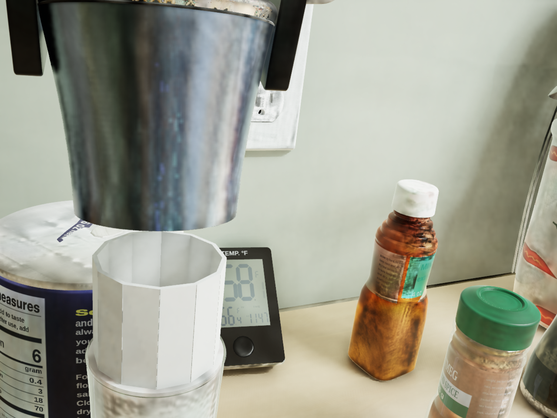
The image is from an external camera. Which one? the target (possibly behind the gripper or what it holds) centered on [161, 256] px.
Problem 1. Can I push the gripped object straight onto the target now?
Not yet. Tilt the gripped object's top 8.8° toward the viewer, pivoting on its bottom. Shift the gripped object 1.5 mm to the right and 4.6 mm away from the viewer. Then slide it straight on.
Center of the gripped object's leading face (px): (157, 211)
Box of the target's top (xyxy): [92, 230, 225, 288]
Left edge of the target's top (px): (93, 255)
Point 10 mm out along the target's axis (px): (162, 227)
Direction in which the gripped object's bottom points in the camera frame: [-0.06, 0.97, 0.22]
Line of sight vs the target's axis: 63.5°
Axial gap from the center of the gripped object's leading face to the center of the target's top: 17.5 mm
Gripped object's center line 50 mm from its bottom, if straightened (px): (163, 38)
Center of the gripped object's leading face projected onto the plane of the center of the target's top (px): (156, 263)
